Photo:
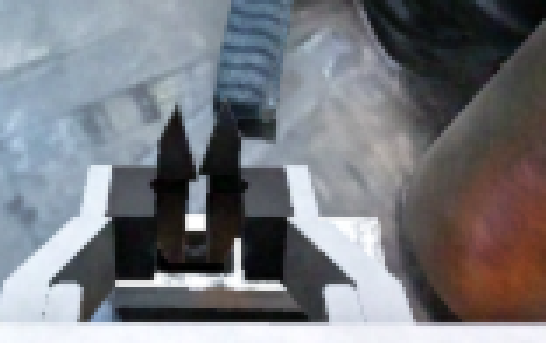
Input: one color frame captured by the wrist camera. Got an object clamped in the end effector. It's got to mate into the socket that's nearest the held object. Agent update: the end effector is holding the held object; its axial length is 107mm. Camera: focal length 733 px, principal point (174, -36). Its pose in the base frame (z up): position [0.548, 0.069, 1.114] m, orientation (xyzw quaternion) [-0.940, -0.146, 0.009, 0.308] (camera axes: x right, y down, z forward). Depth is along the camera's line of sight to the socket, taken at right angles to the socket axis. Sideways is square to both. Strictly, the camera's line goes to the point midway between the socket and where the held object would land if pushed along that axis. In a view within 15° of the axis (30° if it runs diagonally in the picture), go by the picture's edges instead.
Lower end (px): (194, 256)
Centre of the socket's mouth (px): (195, 251)
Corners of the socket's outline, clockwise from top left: (157, 229), (232, 231), (234, 273), (156, 272)
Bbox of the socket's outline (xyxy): [156, 229, 234, 273]
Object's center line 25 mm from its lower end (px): (195, 232)
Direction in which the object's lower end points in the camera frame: [0.01, 0.58, 0.82]

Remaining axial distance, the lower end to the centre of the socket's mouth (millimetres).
Hard to tell at this size: roughly 0 to 13 mm. A closer look would settle it.
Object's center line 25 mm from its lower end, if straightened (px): (203, 232)
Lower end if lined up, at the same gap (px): (196, 248)
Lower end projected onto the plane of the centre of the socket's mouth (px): (193, 259)

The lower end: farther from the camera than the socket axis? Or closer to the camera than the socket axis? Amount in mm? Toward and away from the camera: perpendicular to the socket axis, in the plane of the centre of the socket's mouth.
2 mm closer

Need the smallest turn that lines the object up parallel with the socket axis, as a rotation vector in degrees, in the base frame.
[-2, 5, 0]

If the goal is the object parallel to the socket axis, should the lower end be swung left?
Yes

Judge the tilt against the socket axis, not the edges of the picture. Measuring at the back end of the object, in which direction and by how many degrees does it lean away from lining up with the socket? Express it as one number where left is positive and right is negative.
+4°

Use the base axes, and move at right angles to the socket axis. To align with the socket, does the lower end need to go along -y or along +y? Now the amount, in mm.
2 mm +y

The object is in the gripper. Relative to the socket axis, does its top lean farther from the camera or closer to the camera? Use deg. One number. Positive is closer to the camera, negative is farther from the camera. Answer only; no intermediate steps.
+2

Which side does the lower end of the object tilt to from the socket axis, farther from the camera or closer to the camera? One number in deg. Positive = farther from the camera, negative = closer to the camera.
+2

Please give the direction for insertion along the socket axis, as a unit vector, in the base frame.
[0.00, 0.00, -1.00]
